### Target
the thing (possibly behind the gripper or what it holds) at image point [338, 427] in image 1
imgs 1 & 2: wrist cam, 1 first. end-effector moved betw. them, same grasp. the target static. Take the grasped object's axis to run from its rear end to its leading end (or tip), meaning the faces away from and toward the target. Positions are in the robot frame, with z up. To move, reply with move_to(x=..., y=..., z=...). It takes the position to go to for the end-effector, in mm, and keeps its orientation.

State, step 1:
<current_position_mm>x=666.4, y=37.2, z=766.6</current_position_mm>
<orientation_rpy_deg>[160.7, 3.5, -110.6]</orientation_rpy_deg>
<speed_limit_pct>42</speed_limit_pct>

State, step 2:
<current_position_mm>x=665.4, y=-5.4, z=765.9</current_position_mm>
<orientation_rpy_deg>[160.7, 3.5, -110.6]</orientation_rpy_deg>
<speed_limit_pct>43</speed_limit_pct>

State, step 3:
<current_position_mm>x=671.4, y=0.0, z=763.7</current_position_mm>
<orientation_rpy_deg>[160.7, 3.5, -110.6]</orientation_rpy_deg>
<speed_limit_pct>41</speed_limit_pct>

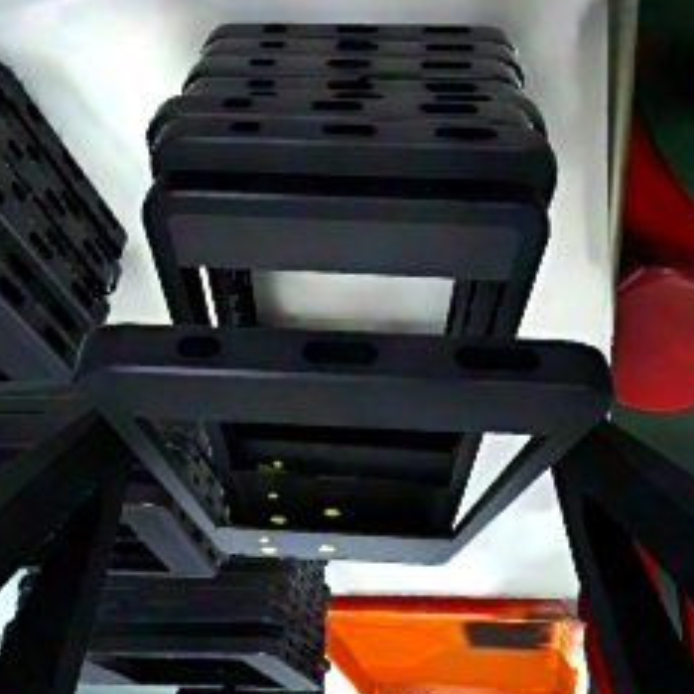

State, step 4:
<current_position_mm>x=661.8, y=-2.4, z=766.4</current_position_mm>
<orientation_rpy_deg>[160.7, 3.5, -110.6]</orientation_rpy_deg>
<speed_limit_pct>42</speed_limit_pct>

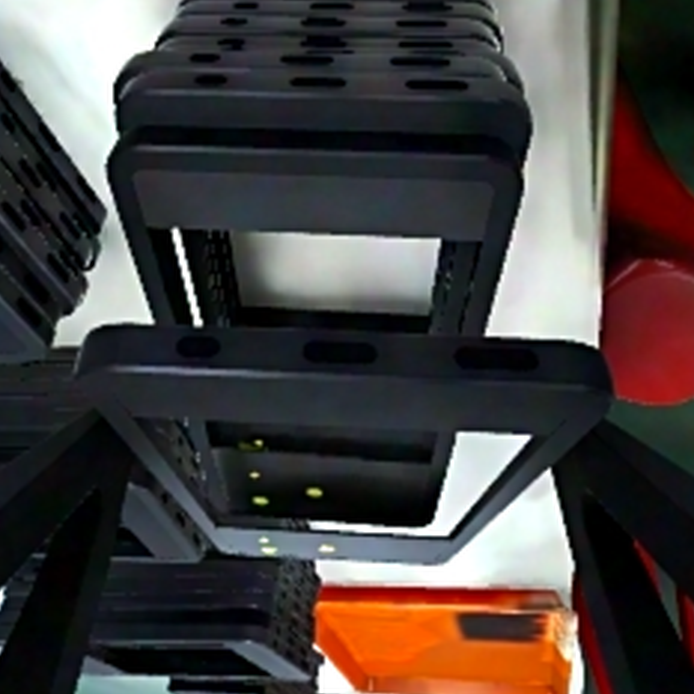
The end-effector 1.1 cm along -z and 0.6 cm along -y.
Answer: move_to(x=661.8, y=-8.4, z=755.4)
